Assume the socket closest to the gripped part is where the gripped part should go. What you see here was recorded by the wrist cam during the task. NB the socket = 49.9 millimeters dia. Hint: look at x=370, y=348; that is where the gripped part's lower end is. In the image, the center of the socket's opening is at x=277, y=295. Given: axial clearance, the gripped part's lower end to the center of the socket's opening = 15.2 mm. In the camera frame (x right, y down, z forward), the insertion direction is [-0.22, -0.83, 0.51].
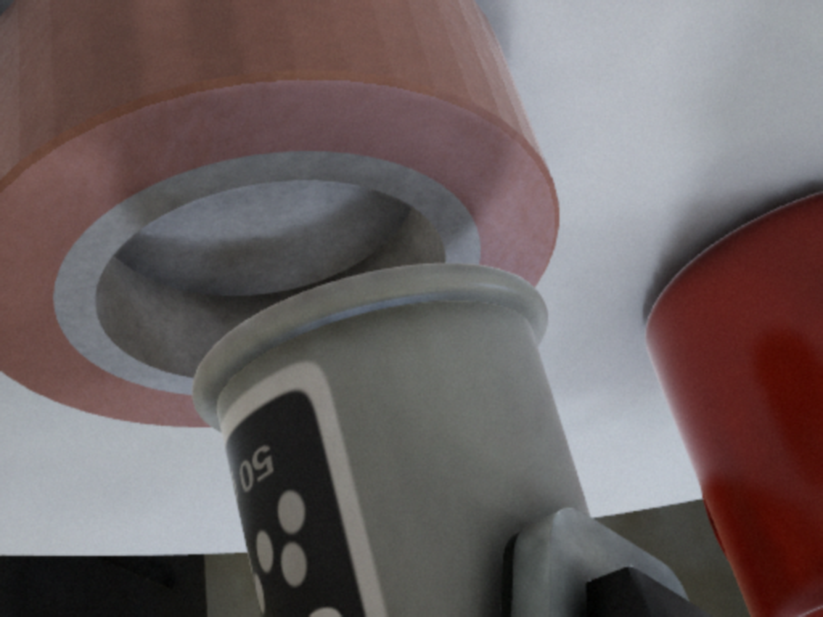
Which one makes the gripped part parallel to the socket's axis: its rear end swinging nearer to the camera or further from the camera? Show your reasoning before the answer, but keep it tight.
If it were straight, the gripped part would be seen about 61° from end-on
It's seen about 67° from end-on
Its rear end leans 67 - 61 = 6° further from the camera, so its leading end points nearer to the camera
Final answer: Nearer
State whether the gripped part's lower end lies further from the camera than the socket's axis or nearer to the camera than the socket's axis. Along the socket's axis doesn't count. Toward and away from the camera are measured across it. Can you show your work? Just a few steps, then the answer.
Leading end at x=370, y=348, socket at x=277, y=295
Gap along the axis ≈ 15.2 mm
Pushed straight in, it lands at x=348, y=255
Its miss has a component of 25.5 px nearer to the camera
Scale that way ≈ 3.96 px/mm
Offset = 25.5 / 3.96 = 6.4 mm
Final answer: Nearer
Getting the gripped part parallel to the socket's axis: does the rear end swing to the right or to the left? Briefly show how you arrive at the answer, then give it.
Leading end at x=370, y=348
30 mm back along its center line: x=430, y=575
If it were straight, that would be at x=421, y=572
The difference has a component of 9.2 px to the right
At about 8.62 px/mm, that's 9.2 / 8.62 = 1.1 mm
Its rear end leans asin(1.1 / 30) = 2° that way, so its leading end points to the left
Final answer: Left
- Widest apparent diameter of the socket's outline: 353 px
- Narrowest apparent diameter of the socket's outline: 194 px
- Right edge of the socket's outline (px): x=446, y=261
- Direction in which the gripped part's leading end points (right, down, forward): [-0.26, -0.87, 0.41]
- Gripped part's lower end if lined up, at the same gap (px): x=294, y=387
